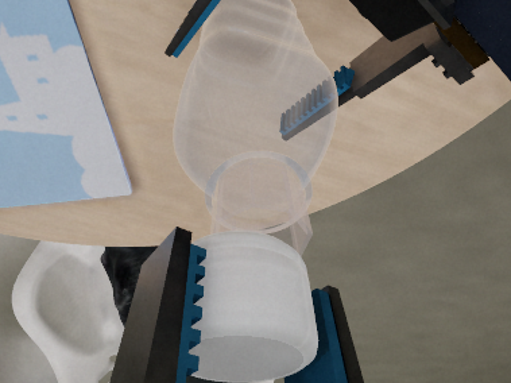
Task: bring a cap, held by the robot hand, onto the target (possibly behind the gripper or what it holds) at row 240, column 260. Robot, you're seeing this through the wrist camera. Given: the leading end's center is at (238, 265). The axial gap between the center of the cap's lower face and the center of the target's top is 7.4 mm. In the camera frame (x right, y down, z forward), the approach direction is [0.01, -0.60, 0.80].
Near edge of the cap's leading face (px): (235, 226)
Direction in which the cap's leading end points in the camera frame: [0.01, -0.67, 0.74]
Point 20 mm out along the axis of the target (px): (265, 311)
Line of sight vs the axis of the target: 50°
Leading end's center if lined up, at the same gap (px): (262, 263)
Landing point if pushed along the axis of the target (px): (238, 242)
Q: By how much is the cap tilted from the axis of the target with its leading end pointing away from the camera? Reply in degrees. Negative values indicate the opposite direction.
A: -6
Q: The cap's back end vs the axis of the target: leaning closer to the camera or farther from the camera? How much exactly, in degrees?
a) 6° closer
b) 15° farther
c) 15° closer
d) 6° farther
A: d
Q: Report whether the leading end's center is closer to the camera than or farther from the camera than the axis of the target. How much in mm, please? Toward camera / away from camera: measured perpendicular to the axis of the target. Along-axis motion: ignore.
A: Farther, 1 mm
